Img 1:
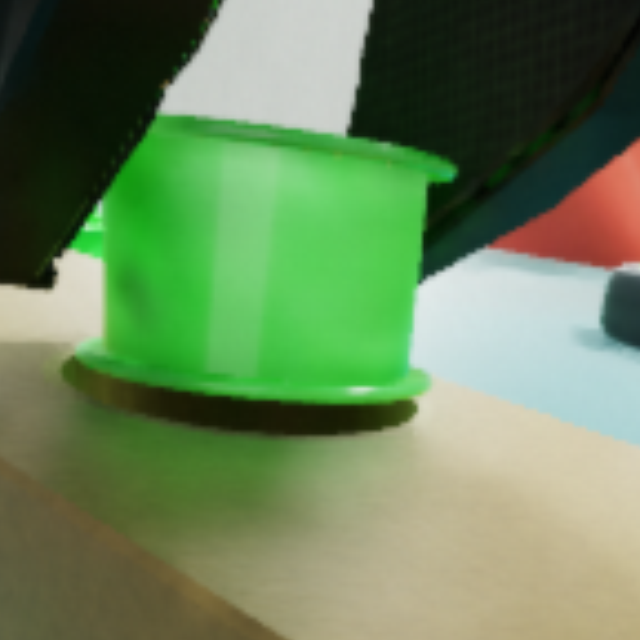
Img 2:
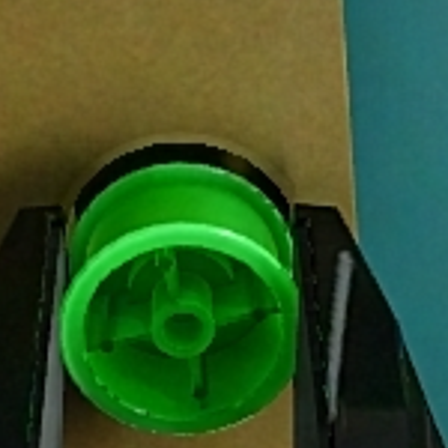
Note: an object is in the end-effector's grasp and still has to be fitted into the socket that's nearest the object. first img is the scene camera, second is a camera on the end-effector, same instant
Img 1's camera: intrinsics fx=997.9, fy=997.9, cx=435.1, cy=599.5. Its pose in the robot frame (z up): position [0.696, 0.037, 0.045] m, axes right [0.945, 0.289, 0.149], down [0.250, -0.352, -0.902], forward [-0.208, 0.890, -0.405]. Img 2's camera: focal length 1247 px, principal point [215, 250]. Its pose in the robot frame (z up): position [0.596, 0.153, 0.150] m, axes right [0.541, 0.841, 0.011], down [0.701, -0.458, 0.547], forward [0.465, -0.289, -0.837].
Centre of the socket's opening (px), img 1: [245, 383]
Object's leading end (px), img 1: [259, 372]
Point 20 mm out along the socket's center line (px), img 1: [266, 100]
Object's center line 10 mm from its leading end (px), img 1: [266, 233]
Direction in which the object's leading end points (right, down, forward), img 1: [-0.11, 0.94, 0.33]
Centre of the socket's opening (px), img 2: [181, 244]
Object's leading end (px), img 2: [181, 263]
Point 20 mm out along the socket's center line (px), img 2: [179, 347]
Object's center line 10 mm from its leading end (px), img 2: [182, 307]
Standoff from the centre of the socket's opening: 0.0014 m
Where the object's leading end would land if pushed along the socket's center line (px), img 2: [181, 257]
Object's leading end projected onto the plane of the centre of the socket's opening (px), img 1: [258, 390]

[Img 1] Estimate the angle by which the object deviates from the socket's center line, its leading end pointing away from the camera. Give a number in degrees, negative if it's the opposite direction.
-5.1

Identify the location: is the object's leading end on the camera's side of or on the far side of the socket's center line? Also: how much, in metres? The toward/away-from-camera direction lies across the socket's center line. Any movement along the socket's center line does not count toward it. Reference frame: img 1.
0.0016 m to the camera's side

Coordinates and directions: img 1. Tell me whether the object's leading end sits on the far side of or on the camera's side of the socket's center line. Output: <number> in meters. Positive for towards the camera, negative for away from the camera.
0.0016

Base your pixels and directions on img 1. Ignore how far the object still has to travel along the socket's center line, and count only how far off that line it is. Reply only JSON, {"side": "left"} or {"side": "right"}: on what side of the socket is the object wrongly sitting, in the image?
{"side": "right"}

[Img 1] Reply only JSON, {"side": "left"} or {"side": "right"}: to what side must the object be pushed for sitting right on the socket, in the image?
{"side": "left"}

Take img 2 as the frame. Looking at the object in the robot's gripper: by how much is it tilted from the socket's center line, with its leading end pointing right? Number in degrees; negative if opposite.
-1.1
